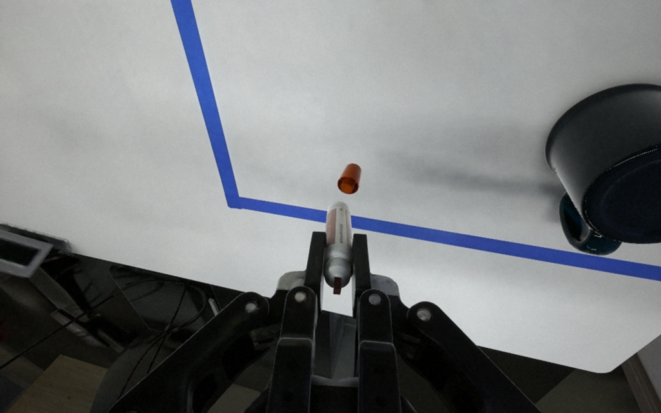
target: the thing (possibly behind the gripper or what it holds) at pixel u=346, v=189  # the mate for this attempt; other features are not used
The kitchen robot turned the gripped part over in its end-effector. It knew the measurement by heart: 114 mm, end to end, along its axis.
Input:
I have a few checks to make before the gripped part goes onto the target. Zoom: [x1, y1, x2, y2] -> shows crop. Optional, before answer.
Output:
[280, 170, 380, 270]
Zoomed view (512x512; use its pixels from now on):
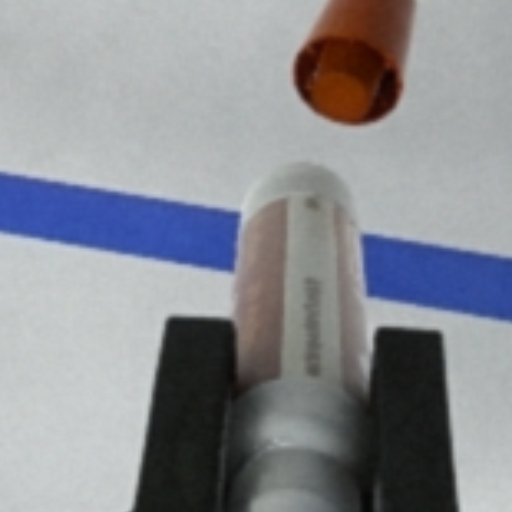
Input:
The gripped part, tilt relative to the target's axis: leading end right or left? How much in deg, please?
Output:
Left, 5°
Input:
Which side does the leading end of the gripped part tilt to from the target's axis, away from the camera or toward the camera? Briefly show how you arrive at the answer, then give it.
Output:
If it were straight, the gripped part would be seen about 43° from end-on
It's seen about 17° from end-on
Its back end leans 43 - 17 = 26° toward the camera, so its leading end points away from the camera
Answer: Away
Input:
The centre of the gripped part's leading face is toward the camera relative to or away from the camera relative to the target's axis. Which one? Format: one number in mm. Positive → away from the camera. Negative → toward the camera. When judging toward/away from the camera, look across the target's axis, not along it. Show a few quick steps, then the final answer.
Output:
Leading end at [300, 218], target at [339, 100]
Gap along the axis ≈ 25.2 mm
Pushed straight on, it lands at [336, 116]
Its miss has a component of 17.0 px away from the camera
Scale that way ≈ 4.87 px/mm
Offset = 17.0 / 4.87 = 3.5 mm
Answer: 3.5
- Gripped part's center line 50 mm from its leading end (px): [297, 342]
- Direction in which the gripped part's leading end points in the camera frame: [0.03, -0.28, 0.96]
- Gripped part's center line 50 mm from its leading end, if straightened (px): [208, 472]
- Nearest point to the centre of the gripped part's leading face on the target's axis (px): [303, 200]
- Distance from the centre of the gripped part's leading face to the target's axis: 3.5 mm
